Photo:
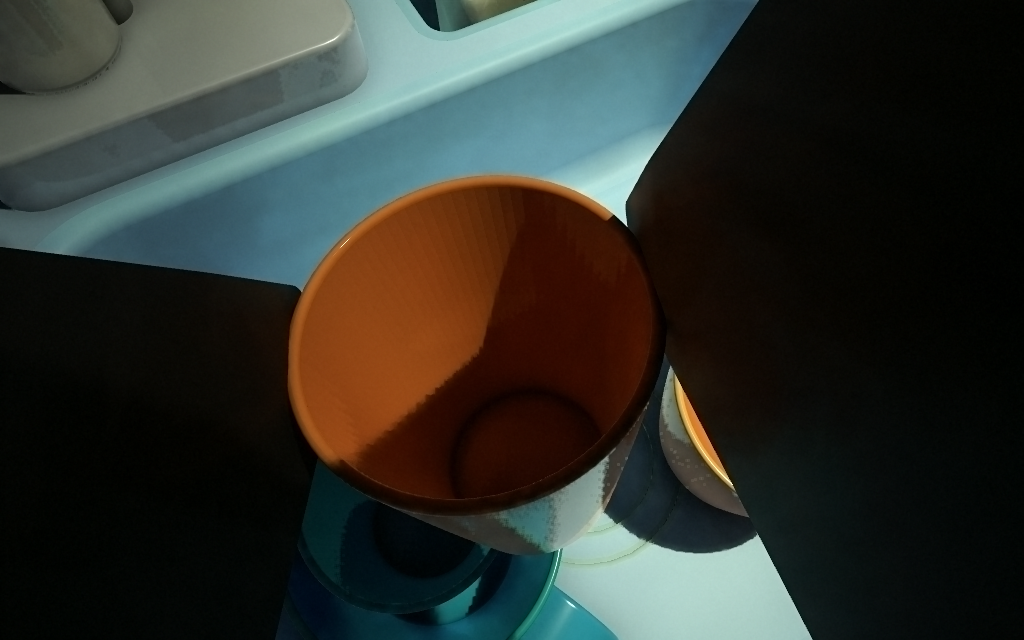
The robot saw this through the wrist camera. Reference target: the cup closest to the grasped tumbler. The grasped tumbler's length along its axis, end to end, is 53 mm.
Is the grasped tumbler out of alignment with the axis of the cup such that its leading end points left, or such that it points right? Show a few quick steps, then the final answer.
Leading end at [529, 467]
50 mm back along its center line: [473, 329]
If it were straight, that would be at [560, 378]
The difference has a component of 86.9 px left
At about 9.35 px/mm, that's 86.9 / 9.35 = 9.3 mm
Its back end leans asin(9.3 / 50) = 11° that way, so its leading end points right
Answer: right

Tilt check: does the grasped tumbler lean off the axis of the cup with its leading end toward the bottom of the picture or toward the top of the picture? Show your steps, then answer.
Leading end at [529, 467]
50 mm back along its center line: [473, 329]
If it were straight, that would be at [560, 378]
The difference has a component of 51.8 px toward the top of the picture
At about 8.77 px/mm, that's 51.8 / 8.77 = 5.9 mm
Its back end leans asin(5.9 / 50) = 7° that way, so its leading end points toward the bottom of the picture
Answer: down

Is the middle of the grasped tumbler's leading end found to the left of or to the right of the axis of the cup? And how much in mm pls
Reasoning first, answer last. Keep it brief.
Leading end at [529, 467], cup at [403, 491]
Gap along the axis ≈ 6.4 mm
Pushed straight in, it lands at [527, 473]
Its miss has a component of 123.3 px right
Scale that way ≈ 5.39 px/mm
Offset = 123.3 / 5.39 = 22.9 mm
Answer: 22.9 mm right

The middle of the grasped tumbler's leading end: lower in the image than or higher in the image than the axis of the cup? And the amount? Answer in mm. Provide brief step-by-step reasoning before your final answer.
Leading end at [529, 467], cup at [403, 491]
Gap along the axis ≈ 6.4 mm
Pushed straight in, it lands at [527, 473]
Its miss has a component of 18.6 px toward the top of the picture
Scale that way ≈ 5.5 px/mm
Offset = 18.6 / 5.5 = 3.4 mm
Answer: 3.4 mm higher

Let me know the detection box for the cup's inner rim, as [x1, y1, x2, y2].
[297, 392, 505, 603]

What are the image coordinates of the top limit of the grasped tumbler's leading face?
[529, 388]

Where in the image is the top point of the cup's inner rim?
[410, 391]

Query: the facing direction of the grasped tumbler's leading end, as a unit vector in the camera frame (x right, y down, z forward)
[0.15, 0.50, 0.85]

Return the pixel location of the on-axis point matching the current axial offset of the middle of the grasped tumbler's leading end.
[398, 485]
